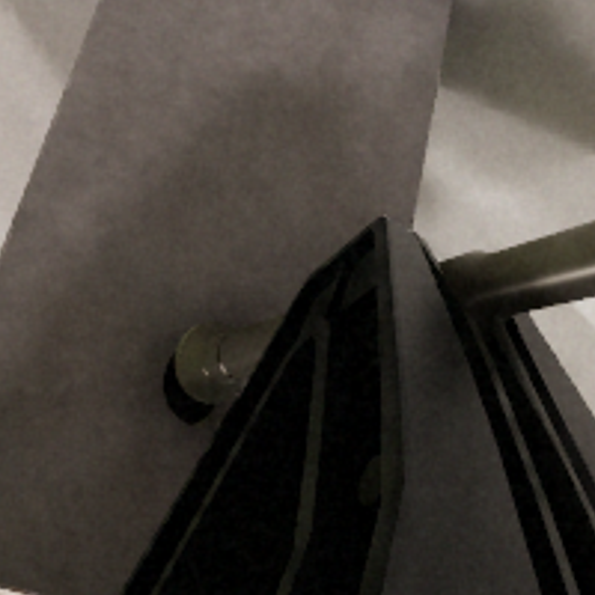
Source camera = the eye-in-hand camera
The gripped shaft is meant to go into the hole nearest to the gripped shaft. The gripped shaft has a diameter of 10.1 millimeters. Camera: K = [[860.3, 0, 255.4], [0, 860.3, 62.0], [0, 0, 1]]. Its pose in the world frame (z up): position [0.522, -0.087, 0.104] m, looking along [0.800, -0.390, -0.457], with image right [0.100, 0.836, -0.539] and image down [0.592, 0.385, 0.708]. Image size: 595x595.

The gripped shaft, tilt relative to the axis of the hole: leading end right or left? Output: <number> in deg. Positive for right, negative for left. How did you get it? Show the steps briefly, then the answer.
Leading end at [208, 362]
50 mm back along its center line: [425, 304]
If it were straight, that would be at [338, 324]
The difference has a component of 91.5 px right
At about 10.99 px/mm, that's 91.5 / 10.99 = 8.3 mm
Its rear end leans asin(8.3 / 50) = 10° that way, so its leading end points left
So: -10
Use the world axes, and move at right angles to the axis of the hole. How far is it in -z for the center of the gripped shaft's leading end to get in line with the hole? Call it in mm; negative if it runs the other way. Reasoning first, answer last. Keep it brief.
Move right ≈ 0.6 mm, along [0.35, 0.75, -0.56]
Move down in the image ≈ 2.2 mm, along [0.24, 0.51, 0.83]
z: 0.6 × -0.56 + 2.2 × 0.83 = 1.5 mm
So: -1.5
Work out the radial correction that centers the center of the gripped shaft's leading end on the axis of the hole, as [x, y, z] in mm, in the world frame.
[0.7, 1.6, 1.5]
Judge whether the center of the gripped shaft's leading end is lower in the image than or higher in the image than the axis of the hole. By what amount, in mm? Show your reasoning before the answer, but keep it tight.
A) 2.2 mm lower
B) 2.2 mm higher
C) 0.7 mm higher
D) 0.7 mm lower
Leading end at [208, 362], hole at [204, 382]
Gap along the axis ≈ 5.5 mm
Pushed straight in, it lands at [200, 365]
Its miss has a component of 16.7 px up in the image
Scale that way ≈ 7.61 px/mm
Offset = 16.7 / 7.61 = 2.2 mm
So: B
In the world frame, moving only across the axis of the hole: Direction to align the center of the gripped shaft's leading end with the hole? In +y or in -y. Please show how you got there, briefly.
Move right ≈ 0.6 mm, along [0.35, 0.75, -0.56]
Move down in the image ≈ 2.2 mm, along [0.24, 0.51, 0.83]
y: 0.6 × 0.75 + 2.2 × 0.51 = 1.6 mm
So: +y
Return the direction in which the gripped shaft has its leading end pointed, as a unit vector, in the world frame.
[0.84, -0.52, 0.13]
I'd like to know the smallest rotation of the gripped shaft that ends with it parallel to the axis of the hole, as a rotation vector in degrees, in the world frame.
[3, 7, 7]
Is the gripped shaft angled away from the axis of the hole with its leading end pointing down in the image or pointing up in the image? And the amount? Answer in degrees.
2 degrees down
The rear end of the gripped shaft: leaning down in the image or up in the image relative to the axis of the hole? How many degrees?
2 degrees up
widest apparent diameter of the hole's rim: 89 px
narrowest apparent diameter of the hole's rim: 81 px
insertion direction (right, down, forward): [-0.26, 0.37, 0.89]
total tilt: 10 degrees
